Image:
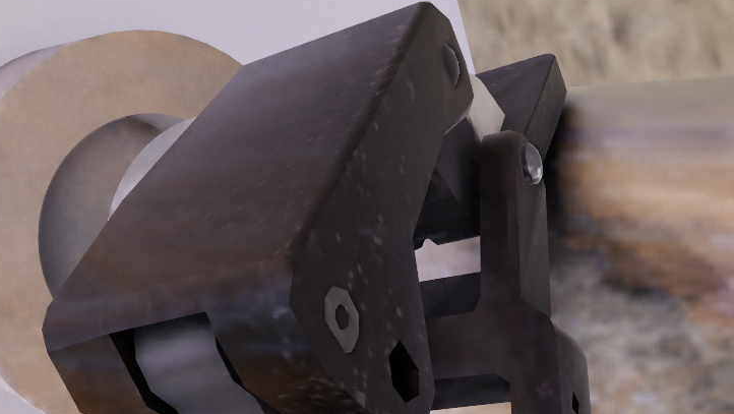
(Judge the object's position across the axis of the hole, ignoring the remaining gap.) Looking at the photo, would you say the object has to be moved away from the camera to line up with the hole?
No
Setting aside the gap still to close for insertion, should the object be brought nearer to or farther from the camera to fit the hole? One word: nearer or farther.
nearer
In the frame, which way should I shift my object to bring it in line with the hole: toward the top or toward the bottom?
bottom
